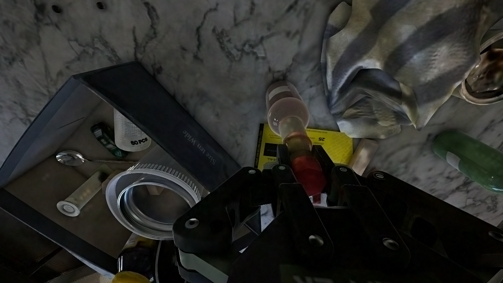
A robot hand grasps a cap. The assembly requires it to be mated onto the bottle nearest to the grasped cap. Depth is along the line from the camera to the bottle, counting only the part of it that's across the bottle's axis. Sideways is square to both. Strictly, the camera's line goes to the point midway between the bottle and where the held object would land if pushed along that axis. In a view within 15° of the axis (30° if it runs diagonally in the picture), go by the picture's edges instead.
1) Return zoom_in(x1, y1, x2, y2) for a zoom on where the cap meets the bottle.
zoom_in(260, 120, 360, 220)
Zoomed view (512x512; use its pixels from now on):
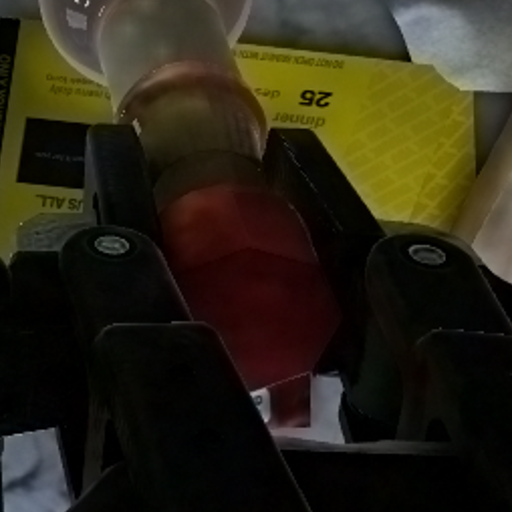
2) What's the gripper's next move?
Shift the cap 4.6 mm away from the camera. Then push it straight on.
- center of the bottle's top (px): (209, 198)
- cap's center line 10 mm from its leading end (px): (238, 301)
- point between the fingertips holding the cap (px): (193, 177)
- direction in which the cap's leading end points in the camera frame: [0.04, -0.48, 0.88]
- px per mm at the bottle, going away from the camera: 5.2
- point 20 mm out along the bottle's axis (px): (233, 277)
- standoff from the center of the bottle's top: 20.6 mm
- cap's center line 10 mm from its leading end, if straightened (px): (238, 301)
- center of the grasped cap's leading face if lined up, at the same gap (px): (234, 279)
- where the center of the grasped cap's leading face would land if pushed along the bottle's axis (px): (199, 175)
